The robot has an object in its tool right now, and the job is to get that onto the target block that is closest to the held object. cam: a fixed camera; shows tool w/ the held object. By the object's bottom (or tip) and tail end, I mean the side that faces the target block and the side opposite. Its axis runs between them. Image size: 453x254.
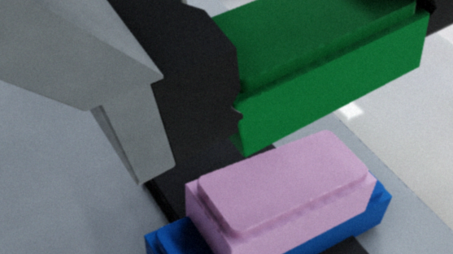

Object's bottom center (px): (308, 78)
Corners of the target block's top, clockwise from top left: (192, 176), (329, 126), (373, 172), (235, 236)
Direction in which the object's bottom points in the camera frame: [-0.01, 0.60, 0.80]
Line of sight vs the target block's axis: 43.3°
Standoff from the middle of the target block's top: 19.6 mm
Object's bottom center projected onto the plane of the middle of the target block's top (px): (290, 165)

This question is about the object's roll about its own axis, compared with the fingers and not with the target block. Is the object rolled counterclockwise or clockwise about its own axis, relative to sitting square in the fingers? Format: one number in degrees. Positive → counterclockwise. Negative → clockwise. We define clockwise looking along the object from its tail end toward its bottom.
-1.0

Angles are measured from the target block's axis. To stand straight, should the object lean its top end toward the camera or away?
away

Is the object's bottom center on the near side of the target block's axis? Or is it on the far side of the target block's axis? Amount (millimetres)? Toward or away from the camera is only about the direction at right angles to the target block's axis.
Far side, 2.4 mm

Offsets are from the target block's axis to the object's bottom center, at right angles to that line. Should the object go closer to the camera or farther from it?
Closer

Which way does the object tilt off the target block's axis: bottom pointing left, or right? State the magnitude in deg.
Right, 10.2°

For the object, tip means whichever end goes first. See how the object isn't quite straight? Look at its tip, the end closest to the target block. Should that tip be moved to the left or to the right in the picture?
Left

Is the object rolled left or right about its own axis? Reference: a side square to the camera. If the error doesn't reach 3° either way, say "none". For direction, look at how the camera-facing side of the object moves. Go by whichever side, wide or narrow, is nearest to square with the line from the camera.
Right
